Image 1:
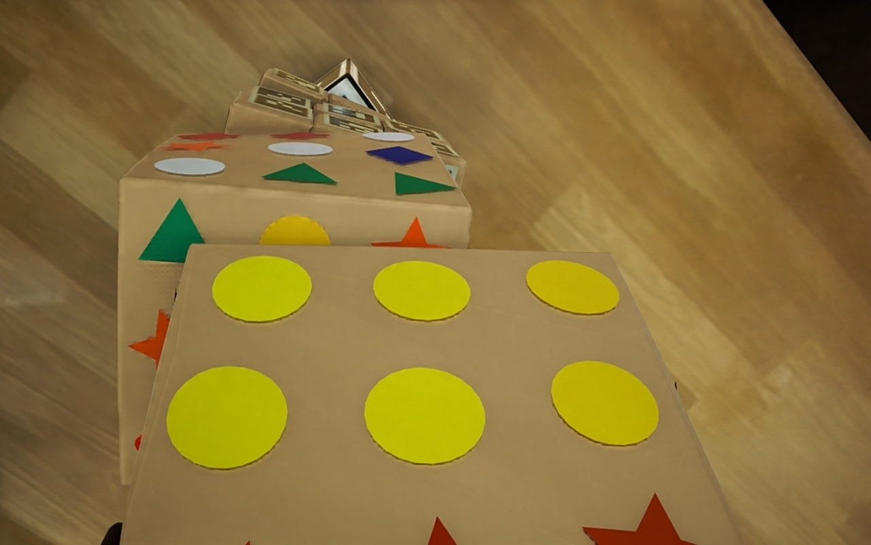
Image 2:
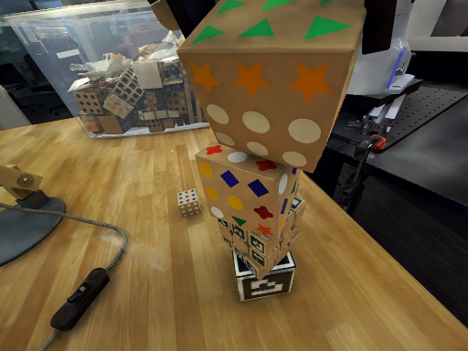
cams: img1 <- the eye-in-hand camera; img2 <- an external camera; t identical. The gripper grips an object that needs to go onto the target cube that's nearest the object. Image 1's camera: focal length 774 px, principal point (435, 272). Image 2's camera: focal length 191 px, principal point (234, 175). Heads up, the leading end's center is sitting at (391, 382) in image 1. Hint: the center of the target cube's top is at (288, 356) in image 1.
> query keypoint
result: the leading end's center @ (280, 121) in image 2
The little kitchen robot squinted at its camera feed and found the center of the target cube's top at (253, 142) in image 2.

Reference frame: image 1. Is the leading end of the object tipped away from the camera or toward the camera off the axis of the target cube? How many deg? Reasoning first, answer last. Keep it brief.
If it were straight, the object would be seen about 28° from end-on
It's seen about 50° from end-on
Its tail end leans 50 - 28 = 22° away from the camera, so its leading end points toward the camera
So: toward, 22°
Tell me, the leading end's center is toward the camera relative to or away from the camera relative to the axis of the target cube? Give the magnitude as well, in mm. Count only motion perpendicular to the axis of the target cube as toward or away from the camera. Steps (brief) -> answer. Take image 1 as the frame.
Image 1: leading end at (391, 382), target cube at (288, 356)
Image 2: leading end at (280, 121), target cube at (253, 142)
Let g be the gap along the axis, d the offset away from image 1's camera, and s the offset to the right in image 1
s ≈ 16.5 mm
In image 1 it looks 1.5 mm out along the axis: 0.44 g + 0.89 d - 0.12 s = 1.5
In image 2 it looks 11.4 mm out along the axis: 0.88 g - 0.42 d - 0.23 s = 11.4
Solving: g = 15.5 mm, d = -3.7 mm
So: toward, 3.7 mm
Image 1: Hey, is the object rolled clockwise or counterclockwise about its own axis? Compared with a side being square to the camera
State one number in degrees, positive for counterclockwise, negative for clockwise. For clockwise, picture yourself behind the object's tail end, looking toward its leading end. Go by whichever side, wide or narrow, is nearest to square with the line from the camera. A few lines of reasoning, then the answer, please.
Across its leading end, its midline runs from (201, 385) to (565, 379)
Square to the camera, that would run from (206, 406) to (570, 359)
So it's rolled about 10° clockwise
So: -10
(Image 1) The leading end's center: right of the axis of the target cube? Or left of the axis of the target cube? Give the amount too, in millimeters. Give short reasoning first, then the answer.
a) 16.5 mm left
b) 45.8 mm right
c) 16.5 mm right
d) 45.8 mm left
Leading end at (391, 382), target cube at (288, 356)
Gap along the axis ≈ 15.5 mm
Pushed straight on, it lands at (387, 339)
Its miss has a component of 97.5 px right
Scale that way ≈ 5.91 px/mm
Offset = 97.5 / 5.91 = 16.5 mm
So: c
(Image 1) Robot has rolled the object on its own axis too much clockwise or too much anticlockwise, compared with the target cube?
anticlockwise
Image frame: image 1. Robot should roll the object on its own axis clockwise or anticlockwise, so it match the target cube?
clockwise
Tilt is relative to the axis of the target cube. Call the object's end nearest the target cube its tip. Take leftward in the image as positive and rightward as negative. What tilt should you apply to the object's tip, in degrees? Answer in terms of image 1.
-4°
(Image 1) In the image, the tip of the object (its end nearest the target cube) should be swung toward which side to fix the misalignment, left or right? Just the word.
right
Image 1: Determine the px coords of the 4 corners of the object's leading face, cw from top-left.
(186, 236), (614, 244), (527, 479), (211, 492)
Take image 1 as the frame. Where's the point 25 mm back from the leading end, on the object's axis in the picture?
(409, 532)
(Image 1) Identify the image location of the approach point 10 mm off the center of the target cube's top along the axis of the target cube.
(283, 384)
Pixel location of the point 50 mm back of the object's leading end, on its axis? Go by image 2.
(278, 22)
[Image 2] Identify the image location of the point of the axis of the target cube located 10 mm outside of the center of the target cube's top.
(253, 128)
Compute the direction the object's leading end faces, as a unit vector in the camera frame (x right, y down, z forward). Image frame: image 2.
[0.22, 0.50, 0.84]
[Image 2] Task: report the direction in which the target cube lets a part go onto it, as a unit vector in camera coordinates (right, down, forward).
[0.09, 0.78, 0.61]
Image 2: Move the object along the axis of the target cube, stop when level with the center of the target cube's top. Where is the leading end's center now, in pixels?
(279, 145)
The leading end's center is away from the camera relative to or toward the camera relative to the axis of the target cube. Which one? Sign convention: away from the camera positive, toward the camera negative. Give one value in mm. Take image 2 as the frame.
-3.3
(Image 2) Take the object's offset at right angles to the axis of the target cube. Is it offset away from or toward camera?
Toward
